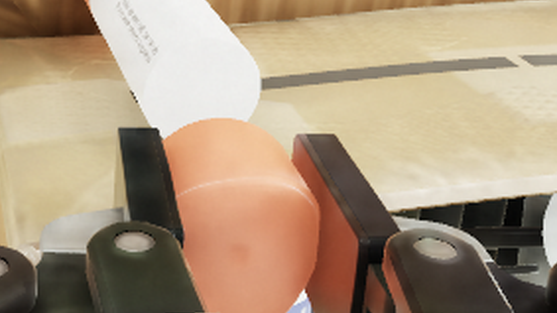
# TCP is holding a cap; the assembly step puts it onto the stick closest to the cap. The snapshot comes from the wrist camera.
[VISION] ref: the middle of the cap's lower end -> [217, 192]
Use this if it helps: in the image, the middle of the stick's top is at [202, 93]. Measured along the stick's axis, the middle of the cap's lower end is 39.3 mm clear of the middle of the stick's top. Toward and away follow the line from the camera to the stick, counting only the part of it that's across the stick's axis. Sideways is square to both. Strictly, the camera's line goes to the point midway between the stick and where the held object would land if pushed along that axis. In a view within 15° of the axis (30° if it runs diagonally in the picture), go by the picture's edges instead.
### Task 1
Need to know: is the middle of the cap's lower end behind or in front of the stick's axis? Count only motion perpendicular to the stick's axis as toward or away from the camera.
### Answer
in front
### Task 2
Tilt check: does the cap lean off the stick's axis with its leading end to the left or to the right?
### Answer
right
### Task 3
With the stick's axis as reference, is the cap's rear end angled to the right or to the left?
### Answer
left
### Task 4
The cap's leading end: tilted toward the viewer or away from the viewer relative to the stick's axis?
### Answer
away
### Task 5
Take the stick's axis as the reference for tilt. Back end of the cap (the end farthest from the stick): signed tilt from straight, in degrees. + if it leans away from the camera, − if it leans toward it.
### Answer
-13°
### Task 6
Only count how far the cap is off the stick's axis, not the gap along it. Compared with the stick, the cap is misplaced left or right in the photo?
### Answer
Left
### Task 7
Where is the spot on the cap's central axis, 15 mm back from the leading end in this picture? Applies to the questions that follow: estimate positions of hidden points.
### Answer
[230, 227]
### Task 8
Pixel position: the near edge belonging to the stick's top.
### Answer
[174, 46]
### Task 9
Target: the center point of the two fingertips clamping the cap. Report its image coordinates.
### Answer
[221, 184]
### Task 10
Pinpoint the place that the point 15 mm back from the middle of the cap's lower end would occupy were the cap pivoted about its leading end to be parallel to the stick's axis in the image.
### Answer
[245, 240]
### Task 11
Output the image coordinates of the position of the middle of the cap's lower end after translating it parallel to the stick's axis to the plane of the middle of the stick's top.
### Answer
[162, 95]
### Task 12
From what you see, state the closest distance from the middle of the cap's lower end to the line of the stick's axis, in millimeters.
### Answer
8.9 mm
